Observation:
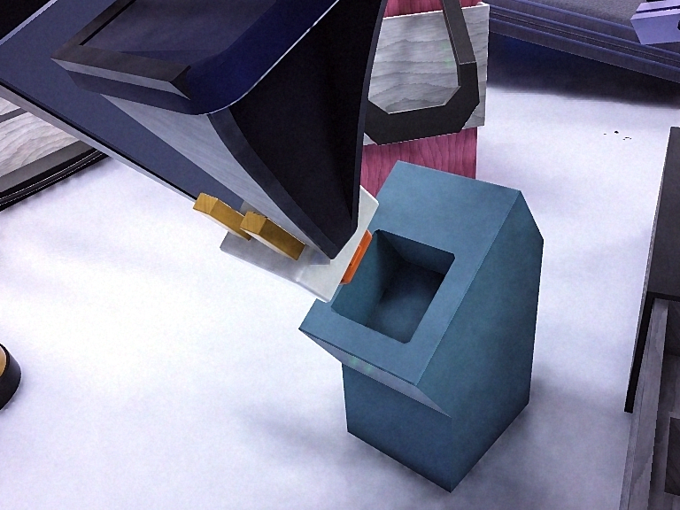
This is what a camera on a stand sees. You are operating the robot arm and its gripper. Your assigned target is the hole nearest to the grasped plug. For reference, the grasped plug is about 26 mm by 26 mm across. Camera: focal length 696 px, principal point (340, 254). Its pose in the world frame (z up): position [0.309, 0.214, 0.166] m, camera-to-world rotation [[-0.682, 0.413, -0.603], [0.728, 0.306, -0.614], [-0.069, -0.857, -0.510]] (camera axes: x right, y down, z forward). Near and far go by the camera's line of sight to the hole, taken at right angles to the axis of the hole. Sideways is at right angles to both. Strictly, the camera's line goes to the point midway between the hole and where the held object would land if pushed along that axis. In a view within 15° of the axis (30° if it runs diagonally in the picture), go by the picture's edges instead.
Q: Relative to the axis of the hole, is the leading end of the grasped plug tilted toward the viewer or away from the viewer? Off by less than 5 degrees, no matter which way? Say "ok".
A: ok
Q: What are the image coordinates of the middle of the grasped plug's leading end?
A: (328, 247)
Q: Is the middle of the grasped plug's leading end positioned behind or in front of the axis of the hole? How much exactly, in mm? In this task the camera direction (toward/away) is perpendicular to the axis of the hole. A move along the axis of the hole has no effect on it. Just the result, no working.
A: Behind, 4.1 mm
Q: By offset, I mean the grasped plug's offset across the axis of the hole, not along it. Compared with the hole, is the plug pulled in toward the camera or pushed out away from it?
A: Pushed out
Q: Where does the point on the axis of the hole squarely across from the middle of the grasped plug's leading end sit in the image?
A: (353, 242)
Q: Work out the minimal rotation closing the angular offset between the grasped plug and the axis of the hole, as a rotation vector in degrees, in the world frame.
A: [1, -7, -1]
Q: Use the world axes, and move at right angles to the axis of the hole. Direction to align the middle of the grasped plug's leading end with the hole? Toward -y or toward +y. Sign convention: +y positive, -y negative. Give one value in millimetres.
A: 5.7
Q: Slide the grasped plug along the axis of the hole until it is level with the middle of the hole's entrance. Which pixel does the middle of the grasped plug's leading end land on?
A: (367, 287)
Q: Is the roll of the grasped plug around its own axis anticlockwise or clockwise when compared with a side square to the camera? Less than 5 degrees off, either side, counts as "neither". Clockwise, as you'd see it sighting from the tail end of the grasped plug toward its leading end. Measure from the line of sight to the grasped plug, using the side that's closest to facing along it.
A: Anticlockwise
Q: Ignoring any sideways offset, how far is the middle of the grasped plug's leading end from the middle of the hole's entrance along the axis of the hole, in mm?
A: 22.9 mm
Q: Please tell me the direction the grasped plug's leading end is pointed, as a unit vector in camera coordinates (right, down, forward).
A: [0.49, 0.36, 0.79]
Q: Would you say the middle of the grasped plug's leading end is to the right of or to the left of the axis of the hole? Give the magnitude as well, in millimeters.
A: Left, 5.4 mm
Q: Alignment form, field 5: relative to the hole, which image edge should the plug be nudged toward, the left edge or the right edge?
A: Right edge
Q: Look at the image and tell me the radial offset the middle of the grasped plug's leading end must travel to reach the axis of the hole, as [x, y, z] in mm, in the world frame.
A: [-3.0, 5.7, 2.1]
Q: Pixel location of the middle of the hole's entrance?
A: (391, 283)
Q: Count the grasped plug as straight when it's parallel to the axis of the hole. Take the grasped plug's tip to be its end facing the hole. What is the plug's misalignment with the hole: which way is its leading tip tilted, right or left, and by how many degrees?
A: Right, 6 degrees
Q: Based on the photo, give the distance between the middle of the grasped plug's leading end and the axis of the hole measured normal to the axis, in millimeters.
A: 6.8 mm
